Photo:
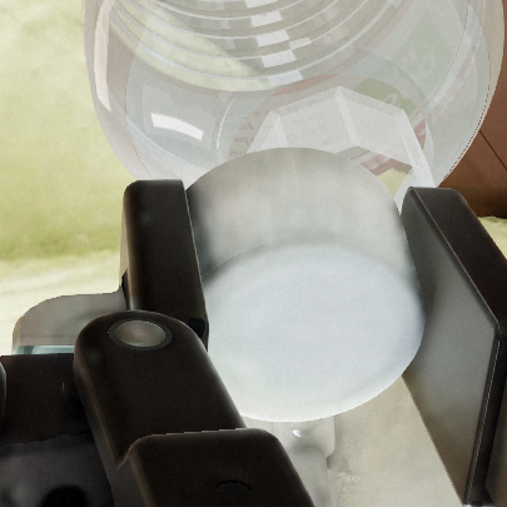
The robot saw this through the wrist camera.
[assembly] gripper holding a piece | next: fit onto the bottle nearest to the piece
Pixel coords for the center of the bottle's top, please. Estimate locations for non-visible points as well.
(349, 220)
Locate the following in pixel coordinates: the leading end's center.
(279, 244)
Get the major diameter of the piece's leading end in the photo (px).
244
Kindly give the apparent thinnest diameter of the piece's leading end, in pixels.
186
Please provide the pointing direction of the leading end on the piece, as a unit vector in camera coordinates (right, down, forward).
[-0.01, -0.58, 0.81]
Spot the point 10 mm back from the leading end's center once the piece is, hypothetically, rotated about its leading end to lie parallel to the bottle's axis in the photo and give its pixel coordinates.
(291, 292)
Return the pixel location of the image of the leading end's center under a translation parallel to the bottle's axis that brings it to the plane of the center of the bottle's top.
(275, 227)
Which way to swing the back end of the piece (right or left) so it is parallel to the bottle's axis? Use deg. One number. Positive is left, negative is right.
-2
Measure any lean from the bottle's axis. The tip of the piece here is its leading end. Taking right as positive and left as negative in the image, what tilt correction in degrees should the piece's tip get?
-2°
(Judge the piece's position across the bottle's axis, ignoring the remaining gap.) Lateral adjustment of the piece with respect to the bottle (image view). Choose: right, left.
Right
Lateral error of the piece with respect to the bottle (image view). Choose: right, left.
Left
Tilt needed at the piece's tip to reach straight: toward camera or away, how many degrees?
Away, 5°
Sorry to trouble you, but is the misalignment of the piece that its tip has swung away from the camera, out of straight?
No
